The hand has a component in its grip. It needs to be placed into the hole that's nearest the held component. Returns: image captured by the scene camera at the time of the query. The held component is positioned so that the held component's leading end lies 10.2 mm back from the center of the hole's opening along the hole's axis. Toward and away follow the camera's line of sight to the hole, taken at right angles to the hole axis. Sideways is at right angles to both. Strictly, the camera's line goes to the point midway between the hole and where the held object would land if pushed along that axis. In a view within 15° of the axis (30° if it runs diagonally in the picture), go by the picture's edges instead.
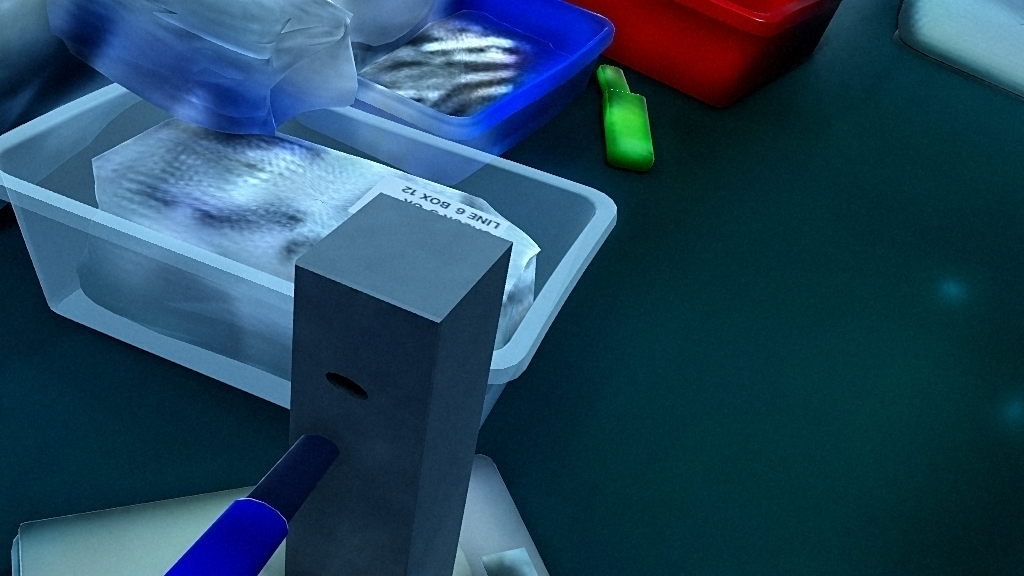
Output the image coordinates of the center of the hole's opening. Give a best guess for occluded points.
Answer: [346, 386]
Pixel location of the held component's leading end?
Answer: [327, 437]
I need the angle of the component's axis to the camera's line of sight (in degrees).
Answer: 47
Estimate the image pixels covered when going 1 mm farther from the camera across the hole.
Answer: 3.8
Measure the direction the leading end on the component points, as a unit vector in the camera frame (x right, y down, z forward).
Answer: [0.33, -0.46, 0.83]
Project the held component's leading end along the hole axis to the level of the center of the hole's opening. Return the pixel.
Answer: [359, 402]
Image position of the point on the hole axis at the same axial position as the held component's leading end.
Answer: [313, 420]
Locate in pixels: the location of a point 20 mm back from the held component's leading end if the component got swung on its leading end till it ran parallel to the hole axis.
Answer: [254, 516]
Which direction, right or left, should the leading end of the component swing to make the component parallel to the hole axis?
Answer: Right
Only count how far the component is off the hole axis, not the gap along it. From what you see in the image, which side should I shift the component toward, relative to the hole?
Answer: The left
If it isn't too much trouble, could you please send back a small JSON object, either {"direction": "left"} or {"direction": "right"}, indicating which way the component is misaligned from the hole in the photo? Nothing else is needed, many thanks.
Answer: {"direction": "right"}
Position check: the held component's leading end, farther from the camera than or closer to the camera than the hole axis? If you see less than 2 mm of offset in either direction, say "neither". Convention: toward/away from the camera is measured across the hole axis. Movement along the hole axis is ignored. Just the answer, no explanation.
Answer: neither
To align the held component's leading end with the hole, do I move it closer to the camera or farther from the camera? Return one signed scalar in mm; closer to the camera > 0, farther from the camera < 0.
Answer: 1.0
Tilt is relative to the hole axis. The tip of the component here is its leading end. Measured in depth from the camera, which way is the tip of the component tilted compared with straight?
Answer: Away from the camera
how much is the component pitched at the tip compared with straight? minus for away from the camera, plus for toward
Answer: -5°
